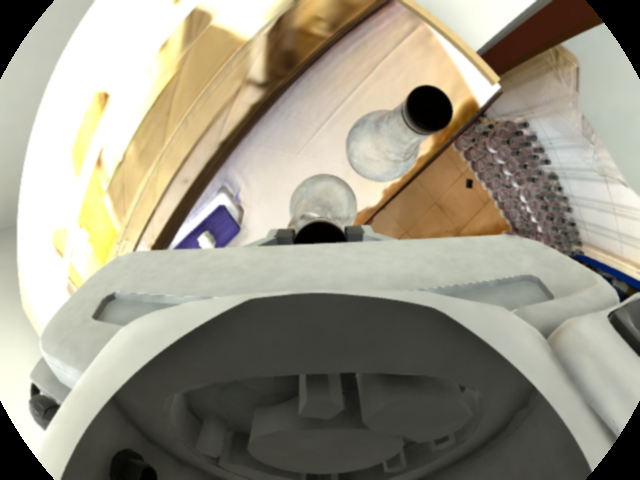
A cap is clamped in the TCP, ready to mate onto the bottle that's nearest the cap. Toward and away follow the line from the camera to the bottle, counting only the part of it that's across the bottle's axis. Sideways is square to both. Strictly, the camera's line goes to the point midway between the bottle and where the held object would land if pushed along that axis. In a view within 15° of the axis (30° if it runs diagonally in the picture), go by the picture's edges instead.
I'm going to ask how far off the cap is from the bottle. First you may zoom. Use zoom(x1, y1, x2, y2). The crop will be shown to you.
zoom(240, 180, 360, 300)
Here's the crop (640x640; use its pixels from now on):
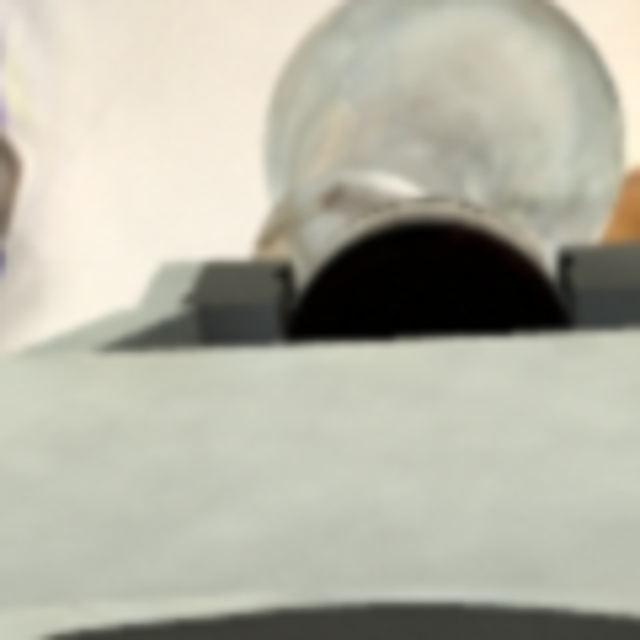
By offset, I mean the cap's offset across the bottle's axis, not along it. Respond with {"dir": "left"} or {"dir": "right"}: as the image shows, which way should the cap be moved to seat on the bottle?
{"dir": "left"}
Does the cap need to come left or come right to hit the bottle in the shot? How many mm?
Left, 10.0 mm
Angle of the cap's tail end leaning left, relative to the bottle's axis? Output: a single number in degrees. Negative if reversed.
-5
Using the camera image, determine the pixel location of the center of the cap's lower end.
(428, 329)
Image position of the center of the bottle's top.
(343, 302)
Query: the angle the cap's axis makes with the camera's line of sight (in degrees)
14
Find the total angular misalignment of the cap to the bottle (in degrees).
5
